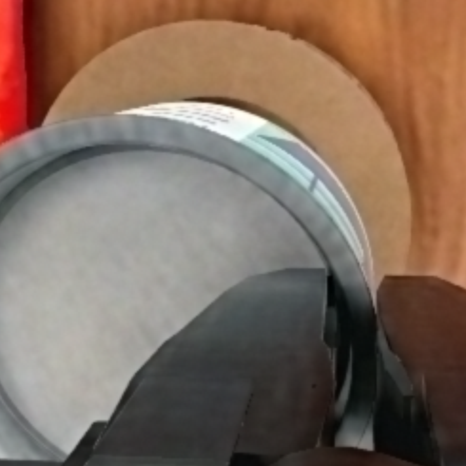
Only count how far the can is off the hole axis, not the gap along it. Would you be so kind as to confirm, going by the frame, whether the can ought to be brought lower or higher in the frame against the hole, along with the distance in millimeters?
Lower, 5.2 mm
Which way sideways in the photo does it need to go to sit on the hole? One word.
left
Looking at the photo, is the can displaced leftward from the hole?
No
